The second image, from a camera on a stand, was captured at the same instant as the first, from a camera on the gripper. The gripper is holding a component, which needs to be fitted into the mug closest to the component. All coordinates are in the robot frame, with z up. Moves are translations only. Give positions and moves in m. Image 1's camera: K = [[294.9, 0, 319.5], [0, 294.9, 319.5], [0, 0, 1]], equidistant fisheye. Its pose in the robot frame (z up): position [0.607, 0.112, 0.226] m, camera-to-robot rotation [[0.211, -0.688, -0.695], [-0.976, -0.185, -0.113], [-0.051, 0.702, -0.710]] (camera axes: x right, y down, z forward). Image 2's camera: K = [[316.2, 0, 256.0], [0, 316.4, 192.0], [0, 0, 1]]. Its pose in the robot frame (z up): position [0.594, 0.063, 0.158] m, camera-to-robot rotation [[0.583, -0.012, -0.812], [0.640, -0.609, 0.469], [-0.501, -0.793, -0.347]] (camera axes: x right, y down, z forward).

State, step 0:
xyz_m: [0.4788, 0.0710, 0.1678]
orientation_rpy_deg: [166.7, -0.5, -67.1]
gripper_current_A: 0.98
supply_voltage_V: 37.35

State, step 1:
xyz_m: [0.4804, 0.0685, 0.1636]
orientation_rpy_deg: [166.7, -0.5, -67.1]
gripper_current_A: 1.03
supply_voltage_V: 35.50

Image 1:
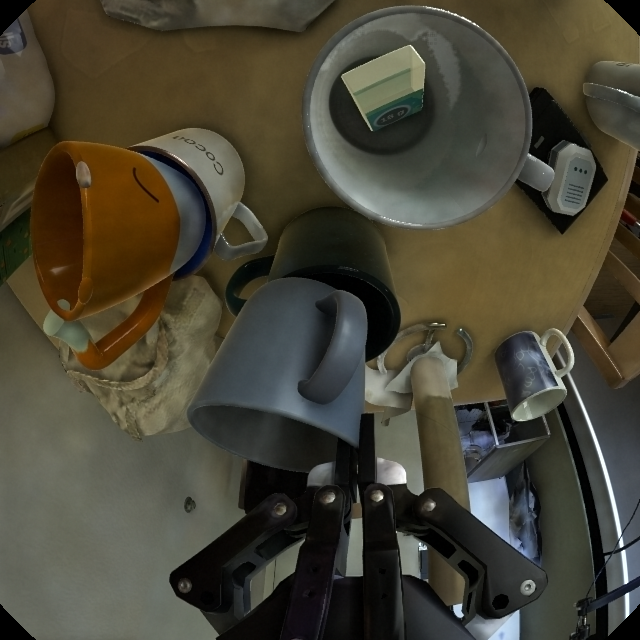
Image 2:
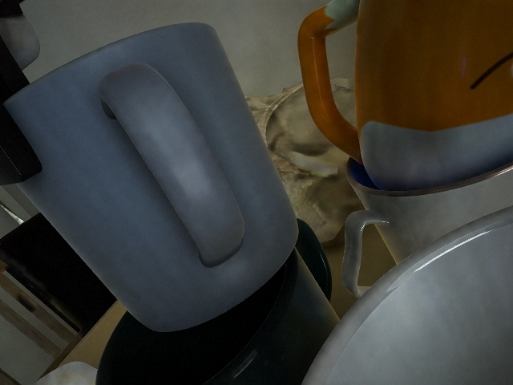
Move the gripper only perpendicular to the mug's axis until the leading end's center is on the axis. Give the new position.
[0.4765, 0.0508, 0.1636]

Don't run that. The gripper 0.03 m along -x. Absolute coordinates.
[0.4504, 0.0685, 0.1636]
